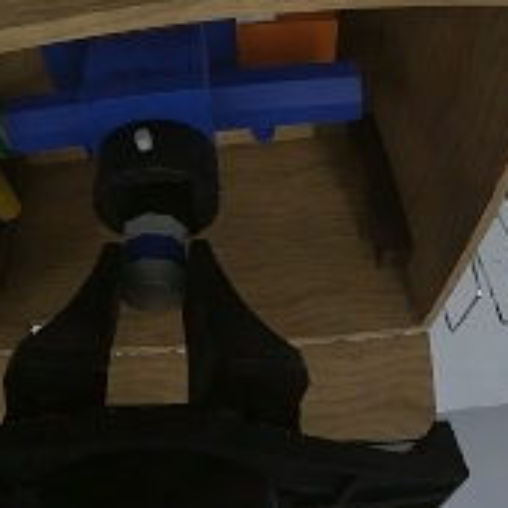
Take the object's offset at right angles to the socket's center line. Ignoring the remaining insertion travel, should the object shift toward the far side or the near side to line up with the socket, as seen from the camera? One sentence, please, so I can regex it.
It should shift toward the near side.
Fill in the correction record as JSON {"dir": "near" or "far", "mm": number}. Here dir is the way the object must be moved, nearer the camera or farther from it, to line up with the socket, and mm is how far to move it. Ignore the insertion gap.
{"dir": "near", "mm": 10.5}
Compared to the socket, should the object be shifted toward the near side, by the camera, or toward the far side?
Toward the near side, 10.5 mm.
